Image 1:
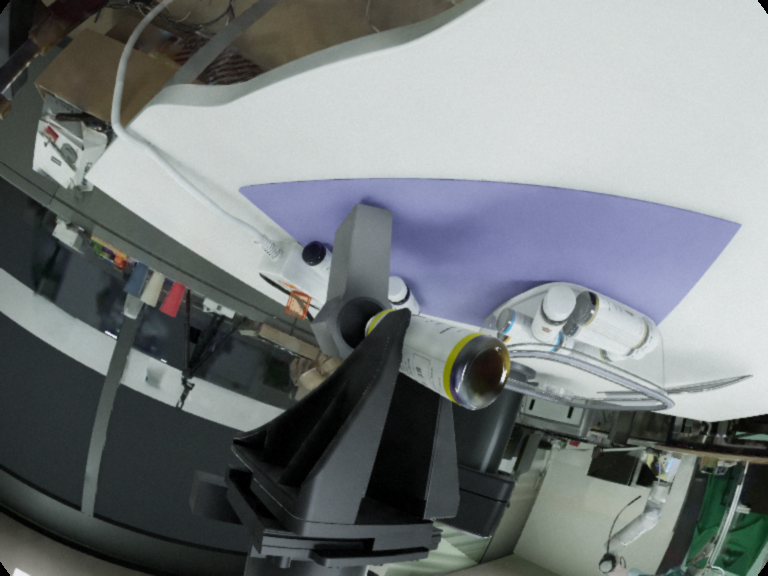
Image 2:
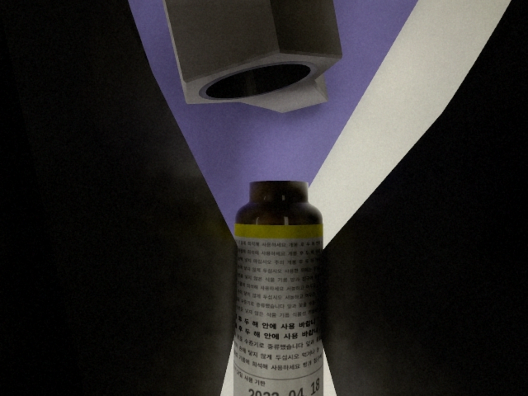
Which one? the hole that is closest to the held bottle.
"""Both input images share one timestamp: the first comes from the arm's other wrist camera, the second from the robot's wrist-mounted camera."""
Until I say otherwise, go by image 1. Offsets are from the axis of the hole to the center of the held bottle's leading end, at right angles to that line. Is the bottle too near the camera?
Yes

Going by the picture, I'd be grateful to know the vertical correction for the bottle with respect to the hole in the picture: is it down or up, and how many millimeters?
Up, 3 mm

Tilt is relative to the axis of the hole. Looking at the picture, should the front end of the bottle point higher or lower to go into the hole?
lower

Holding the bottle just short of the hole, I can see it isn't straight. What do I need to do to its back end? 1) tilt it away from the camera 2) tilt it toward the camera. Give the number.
2

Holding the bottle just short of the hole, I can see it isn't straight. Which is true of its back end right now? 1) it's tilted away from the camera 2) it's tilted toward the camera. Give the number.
1
